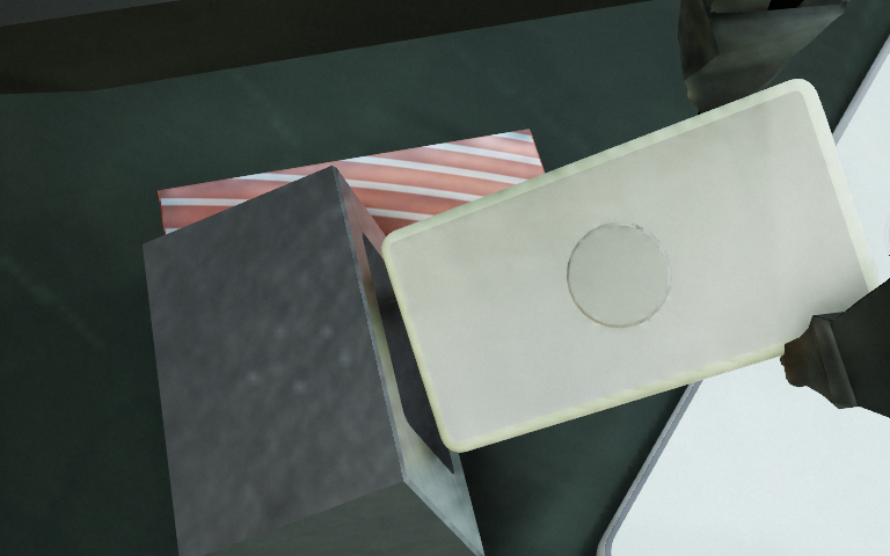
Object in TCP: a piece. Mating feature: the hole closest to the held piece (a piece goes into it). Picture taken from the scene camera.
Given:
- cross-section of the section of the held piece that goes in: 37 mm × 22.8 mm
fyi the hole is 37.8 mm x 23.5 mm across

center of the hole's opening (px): x=407, y=352
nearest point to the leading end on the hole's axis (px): x=430, y=343
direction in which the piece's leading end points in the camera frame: [-0.91, 0.31, 0.29]
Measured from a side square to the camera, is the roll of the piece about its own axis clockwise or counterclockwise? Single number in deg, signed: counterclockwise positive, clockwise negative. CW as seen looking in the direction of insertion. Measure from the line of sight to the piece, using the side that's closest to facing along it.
-2.6
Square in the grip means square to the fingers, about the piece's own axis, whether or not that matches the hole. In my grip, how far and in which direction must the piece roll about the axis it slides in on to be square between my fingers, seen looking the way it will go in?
12.9° clockwise
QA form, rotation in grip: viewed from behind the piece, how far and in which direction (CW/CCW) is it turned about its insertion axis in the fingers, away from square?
12.9° CCW
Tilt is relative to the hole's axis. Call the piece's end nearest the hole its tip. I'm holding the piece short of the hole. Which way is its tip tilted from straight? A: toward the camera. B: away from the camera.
B
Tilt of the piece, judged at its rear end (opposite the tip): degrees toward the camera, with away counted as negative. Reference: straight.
7.6°
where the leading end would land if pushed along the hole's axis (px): x=406, y=351
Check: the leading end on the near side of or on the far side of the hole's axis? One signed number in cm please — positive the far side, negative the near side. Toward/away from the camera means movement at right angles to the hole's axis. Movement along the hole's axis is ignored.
-0.04
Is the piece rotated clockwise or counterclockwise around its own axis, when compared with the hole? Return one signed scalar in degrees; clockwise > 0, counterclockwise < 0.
-29.4
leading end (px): x=429, y=342
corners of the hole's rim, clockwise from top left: x=360, y=228, x=409, y=295, x=456, y=478, x=405, y=420
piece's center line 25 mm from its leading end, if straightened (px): x=569, y=287
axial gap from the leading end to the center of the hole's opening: 0.40 cm
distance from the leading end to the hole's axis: 0.05 cm
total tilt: 8.3°
